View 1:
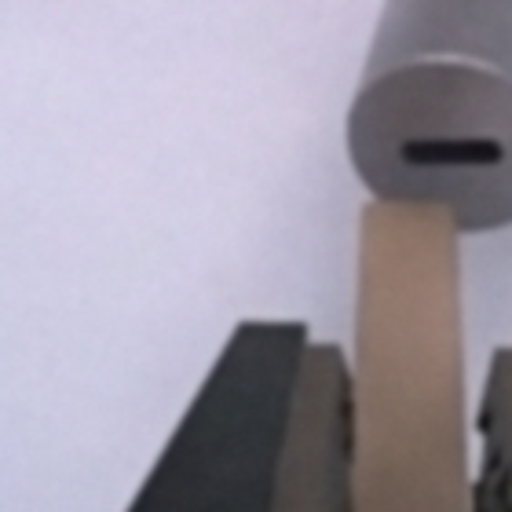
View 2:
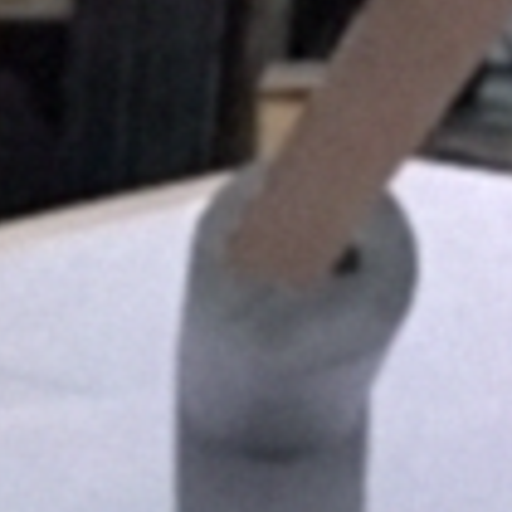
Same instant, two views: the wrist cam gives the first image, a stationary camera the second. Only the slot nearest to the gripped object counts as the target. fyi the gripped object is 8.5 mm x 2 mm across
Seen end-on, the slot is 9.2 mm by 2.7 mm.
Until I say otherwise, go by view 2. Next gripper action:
Swing the gripped object's rear end 9.2° left and 10.2° closer to the camera, pivoting on its leading end. Turn it 12.2° counterclockwise, as seen from its rear end. Shift the gripped object 3 mm right and 4 mm farther from the camera. Then push it straight in.
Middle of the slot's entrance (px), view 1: (451, 152)
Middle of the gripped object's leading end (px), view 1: (408, 207)
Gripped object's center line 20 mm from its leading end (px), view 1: (409, 351)
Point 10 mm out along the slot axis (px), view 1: (432, 230)
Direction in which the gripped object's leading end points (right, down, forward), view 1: [-0.01, -0.72, 0.70]
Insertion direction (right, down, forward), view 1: [0.17, -0.81, 0.57]
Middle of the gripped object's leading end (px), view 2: (266, 274)
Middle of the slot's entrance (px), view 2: (305, 259)
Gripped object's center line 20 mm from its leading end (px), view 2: (352, 138)
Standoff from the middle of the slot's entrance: 4 mm
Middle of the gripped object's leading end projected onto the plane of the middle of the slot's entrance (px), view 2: (261, 292)
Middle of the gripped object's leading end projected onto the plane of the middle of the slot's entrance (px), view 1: (416, 177)
